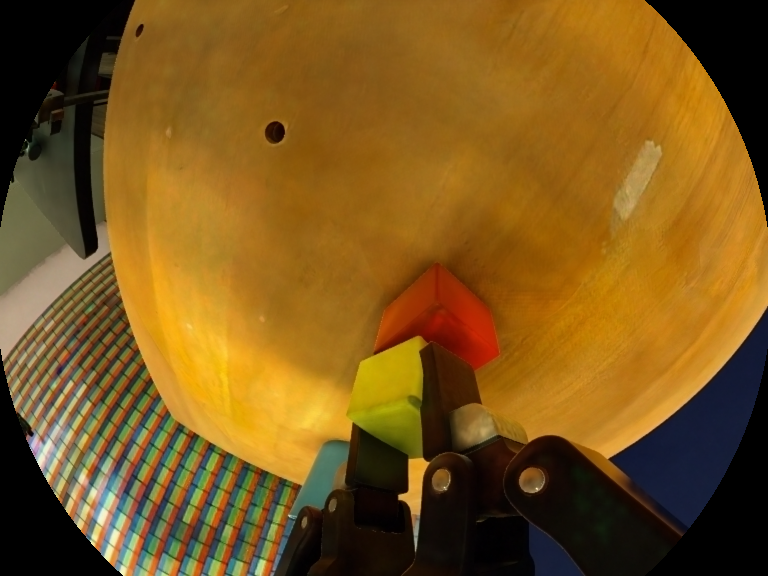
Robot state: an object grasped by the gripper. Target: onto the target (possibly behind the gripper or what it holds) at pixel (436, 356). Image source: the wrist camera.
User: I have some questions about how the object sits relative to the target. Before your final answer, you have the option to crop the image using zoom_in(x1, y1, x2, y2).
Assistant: zoom_in(250, 170, 550, 470)
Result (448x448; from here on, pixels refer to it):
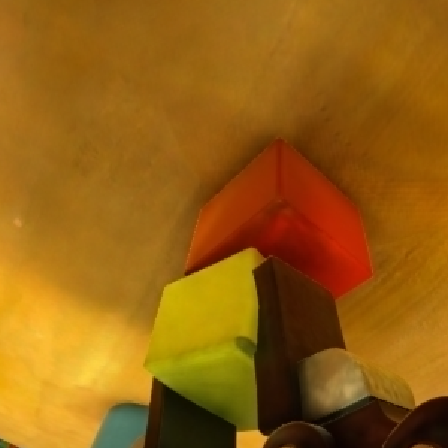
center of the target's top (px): (279, 278)
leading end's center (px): (246, 305)
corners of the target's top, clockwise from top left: (179, 276), (279, 195), (378, 275), (277, 336)
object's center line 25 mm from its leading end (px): (229, 386)
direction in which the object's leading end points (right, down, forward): [0.23, -0.49, 0.84]
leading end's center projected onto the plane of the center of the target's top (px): (248, 291)
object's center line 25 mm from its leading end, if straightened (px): (238, 390)
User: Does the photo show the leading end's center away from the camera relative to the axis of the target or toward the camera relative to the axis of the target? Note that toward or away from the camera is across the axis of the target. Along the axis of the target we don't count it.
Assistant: away
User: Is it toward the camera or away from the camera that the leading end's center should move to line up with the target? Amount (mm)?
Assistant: toward, 6 mm
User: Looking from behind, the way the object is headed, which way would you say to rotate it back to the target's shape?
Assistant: Counterclockwise.
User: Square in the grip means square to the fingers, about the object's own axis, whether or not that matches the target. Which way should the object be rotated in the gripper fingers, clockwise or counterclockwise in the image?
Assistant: Counterclockwise
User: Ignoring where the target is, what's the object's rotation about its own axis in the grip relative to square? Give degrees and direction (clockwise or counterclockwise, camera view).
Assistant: 8° clockwise
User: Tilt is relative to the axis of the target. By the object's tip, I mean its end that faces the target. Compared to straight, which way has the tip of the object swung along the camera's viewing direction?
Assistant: Away from the camera
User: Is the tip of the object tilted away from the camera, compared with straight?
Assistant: Yes
